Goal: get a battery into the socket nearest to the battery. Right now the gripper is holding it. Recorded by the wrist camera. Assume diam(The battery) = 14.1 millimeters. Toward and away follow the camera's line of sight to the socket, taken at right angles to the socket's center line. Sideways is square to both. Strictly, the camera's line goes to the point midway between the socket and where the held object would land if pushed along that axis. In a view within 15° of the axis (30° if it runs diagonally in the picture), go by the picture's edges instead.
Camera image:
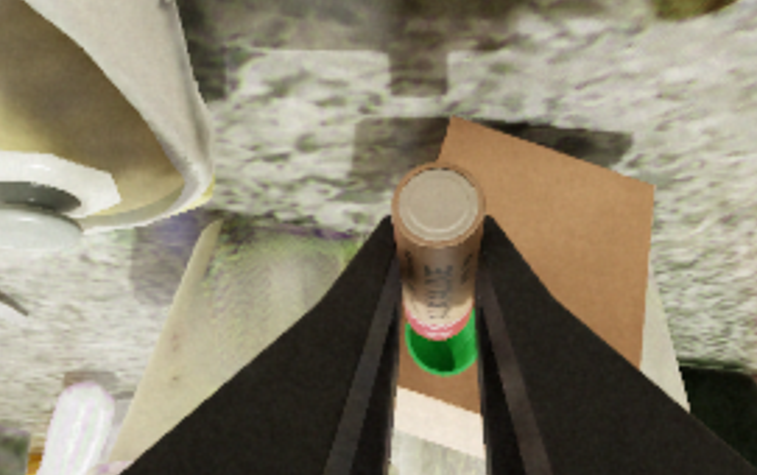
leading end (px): (438, 307)
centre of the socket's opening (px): (444, 333)
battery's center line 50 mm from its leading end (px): (438, 203)
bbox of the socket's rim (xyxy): [409, 297, 478, 371]
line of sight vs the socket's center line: 18°
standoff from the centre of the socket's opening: 10 mm
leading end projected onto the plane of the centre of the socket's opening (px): (430, 321)
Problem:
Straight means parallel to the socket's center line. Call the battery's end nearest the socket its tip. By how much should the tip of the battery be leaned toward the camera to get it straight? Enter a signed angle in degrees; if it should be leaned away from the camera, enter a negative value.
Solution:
5°
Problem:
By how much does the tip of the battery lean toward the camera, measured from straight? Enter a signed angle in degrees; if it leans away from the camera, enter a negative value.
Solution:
-5°
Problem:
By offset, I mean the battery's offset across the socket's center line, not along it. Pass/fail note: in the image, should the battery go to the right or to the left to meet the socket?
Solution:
To the right
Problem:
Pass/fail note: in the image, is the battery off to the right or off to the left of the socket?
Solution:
Off to the left
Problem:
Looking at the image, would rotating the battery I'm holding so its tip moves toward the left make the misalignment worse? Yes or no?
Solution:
No
